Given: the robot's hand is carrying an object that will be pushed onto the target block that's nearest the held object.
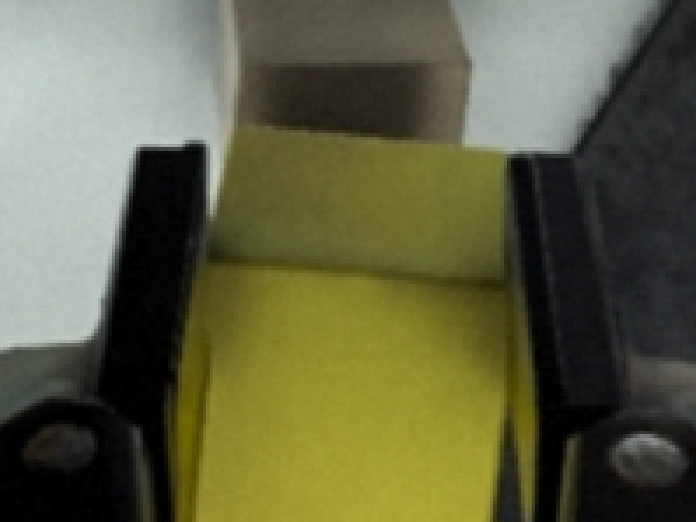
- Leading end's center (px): [357, 260]
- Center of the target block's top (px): [349, 145]
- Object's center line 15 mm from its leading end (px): [357, 335]
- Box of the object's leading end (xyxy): [207, 120, 512, 395]
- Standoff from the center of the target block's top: 18.3 mm
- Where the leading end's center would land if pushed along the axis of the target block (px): [333, 159]
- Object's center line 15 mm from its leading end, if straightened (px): [380, 355]
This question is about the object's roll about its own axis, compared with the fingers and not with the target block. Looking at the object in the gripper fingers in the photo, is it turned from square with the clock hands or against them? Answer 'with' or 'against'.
with
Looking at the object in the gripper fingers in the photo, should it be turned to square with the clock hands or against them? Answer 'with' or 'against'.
against
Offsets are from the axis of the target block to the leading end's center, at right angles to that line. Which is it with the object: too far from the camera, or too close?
Too far from the camera, 1.3 mm.
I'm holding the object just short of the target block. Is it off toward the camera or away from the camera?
It's off away from the camera.
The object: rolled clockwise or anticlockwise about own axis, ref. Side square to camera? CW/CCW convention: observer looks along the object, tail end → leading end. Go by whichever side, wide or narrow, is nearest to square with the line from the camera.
Clockwise
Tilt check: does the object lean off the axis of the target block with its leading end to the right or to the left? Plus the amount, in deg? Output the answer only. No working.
7 degrees right
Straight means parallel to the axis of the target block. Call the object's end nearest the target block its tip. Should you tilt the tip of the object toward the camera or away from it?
toward
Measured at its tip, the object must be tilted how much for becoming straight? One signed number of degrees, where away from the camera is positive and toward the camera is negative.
-11°
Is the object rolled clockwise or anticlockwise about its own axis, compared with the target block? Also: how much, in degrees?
1 degree clockwise
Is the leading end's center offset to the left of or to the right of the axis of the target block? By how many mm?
2.2 mm left
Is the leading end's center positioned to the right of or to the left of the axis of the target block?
Left
